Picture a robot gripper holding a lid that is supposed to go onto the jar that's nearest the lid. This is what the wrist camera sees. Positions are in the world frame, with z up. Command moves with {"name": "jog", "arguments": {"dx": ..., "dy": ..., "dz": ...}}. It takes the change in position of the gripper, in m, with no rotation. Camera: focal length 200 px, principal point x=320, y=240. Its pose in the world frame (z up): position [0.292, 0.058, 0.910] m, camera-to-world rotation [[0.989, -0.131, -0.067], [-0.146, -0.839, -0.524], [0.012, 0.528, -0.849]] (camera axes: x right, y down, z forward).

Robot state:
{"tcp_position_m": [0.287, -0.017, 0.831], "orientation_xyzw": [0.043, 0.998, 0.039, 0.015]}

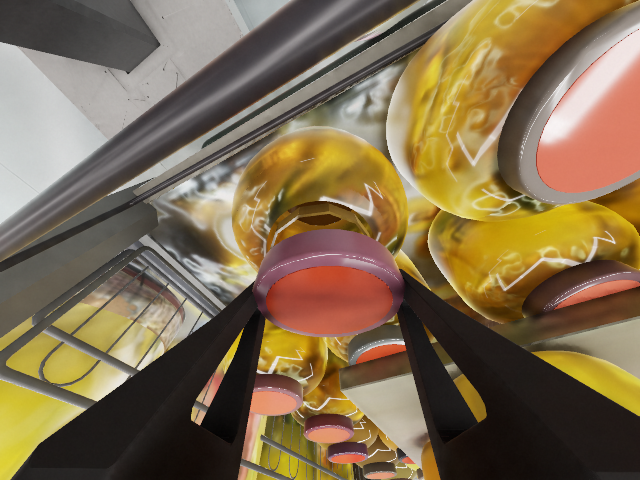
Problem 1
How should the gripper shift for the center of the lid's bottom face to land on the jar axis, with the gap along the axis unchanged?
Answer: {"name": "jog", "arguments": {"dx": -0.003, "dy": 0.004, "dz": 0.000}}

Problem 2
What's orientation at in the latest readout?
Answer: [0.043, 0.998, 0.039, 0.015]

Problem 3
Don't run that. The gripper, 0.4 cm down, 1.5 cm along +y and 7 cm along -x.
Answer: {"name": "jog", "arguments": {"dx": -0.070, "dy": 0.015, "dz": -0.004}}
